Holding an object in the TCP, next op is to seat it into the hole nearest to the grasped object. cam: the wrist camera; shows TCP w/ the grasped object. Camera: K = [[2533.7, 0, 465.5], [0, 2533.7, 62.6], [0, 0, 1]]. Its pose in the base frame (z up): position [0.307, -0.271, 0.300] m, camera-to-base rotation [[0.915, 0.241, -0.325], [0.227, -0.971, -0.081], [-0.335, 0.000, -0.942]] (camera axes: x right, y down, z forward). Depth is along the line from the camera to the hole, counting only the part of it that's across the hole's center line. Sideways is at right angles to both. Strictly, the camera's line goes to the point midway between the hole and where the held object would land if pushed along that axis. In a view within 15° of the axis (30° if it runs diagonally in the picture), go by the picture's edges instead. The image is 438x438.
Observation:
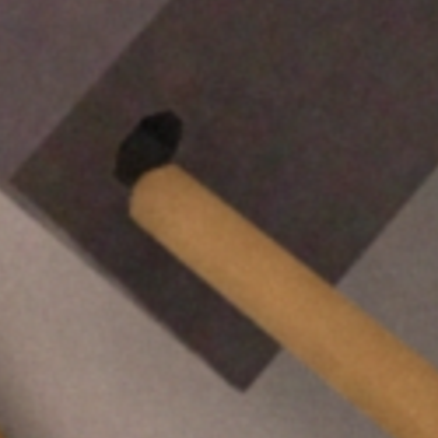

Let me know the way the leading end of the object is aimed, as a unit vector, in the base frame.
[-0.93, 0.30, -0.20]
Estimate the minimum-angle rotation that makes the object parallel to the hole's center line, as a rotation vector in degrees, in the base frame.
[0, -1, 1]
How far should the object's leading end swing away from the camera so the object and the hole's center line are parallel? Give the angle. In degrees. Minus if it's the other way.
1
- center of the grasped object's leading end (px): (147, 186)
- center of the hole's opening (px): (148, 148)
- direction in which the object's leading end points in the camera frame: [-0.72, -0.51, 0.47]
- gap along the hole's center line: 1.4 mm
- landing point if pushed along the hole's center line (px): (133, 175)
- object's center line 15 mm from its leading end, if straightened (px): (300, 309)
